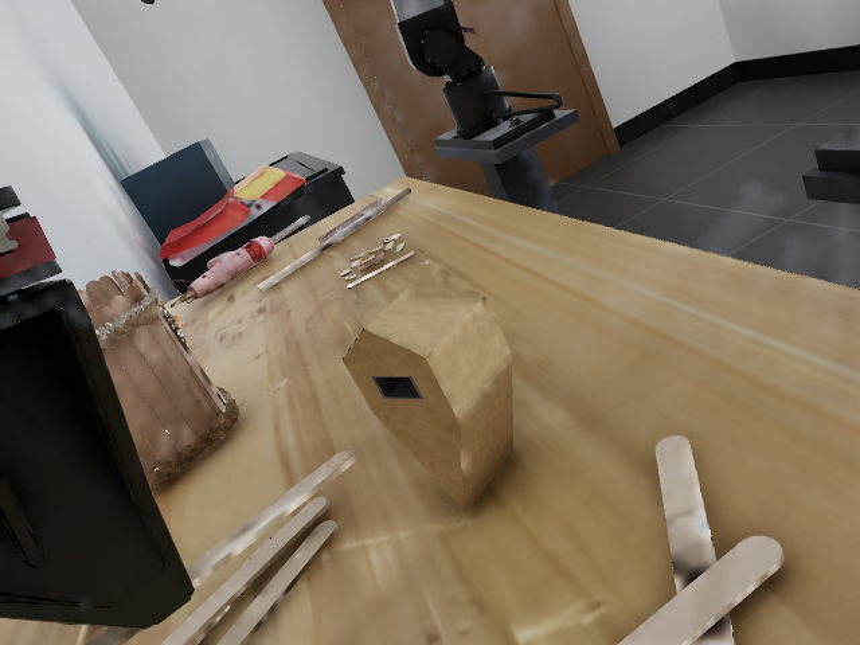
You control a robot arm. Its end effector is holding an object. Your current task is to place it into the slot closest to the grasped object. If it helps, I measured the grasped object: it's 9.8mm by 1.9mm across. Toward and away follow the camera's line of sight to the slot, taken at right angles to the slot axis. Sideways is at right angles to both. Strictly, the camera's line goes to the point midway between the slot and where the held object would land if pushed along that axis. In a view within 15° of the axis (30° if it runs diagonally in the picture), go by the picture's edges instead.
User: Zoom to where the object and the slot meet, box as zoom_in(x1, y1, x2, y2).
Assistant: zoom_in(250, 340, 510, 600)
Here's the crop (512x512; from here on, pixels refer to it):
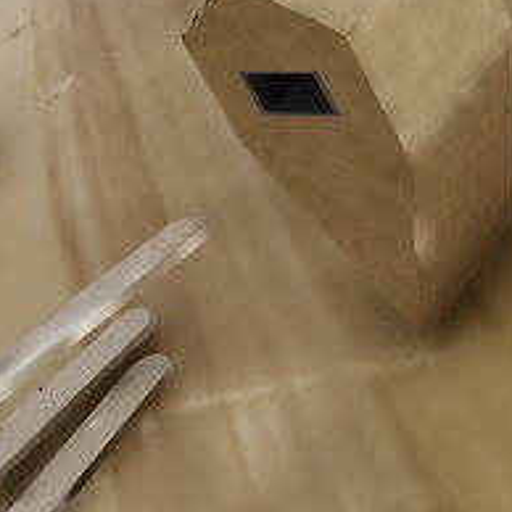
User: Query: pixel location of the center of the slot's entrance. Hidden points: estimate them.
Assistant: (288, 93)
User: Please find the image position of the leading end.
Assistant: (206, 217)
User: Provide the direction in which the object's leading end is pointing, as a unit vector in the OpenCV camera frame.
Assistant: [0.66, -0.45, 0.60]
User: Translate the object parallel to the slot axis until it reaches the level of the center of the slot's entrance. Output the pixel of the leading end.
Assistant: (277, 142)
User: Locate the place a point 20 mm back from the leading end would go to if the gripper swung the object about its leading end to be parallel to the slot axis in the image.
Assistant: (114, 315)
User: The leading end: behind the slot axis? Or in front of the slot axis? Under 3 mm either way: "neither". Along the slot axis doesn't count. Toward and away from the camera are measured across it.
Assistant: behind
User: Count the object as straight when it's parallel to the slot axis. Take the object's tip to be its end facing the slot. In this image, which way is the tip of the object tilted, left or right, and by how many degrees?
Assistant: Right, 8.3 degrees
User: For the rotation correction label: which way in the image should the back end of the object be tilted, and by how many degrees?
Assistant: Right, 8.3°
